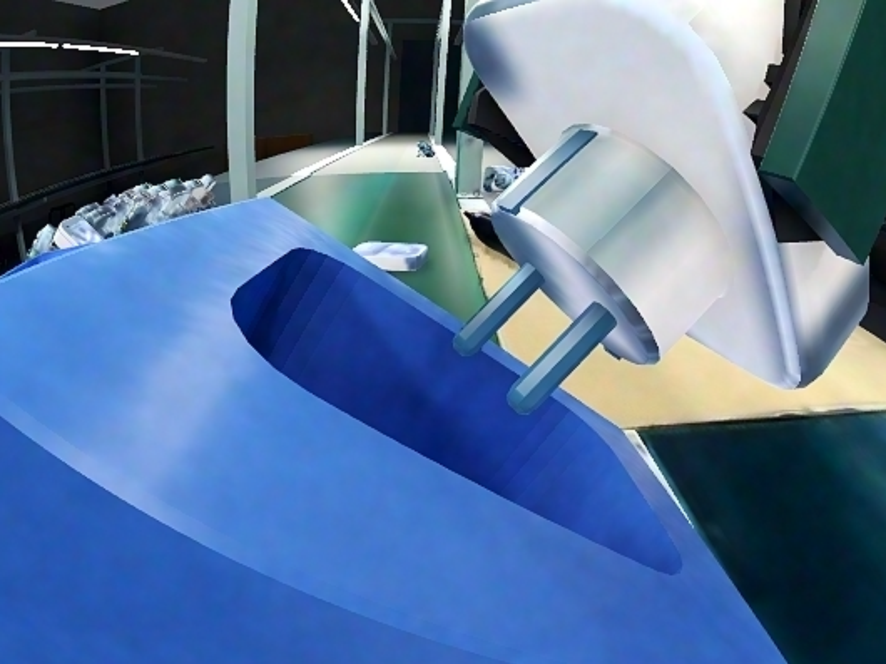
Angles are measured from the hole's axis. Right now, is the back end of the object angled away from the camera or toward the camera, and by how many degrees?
Away from the camera, 13 degrees
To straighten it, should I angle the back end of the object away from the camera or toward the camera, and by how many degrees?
Toward the camera, 13 degrees
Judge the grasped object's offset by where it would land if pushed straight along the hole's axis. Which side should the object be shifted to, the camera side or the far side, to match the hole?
The far side, 6 mm.
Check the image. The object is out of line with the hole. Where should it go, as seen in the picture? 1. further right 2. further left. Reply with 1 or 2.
1
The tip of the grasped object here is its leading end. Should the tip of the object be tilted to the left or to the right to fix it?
The tip should be tilted to the right.
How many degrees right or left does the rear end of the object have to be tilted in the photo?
6° left.
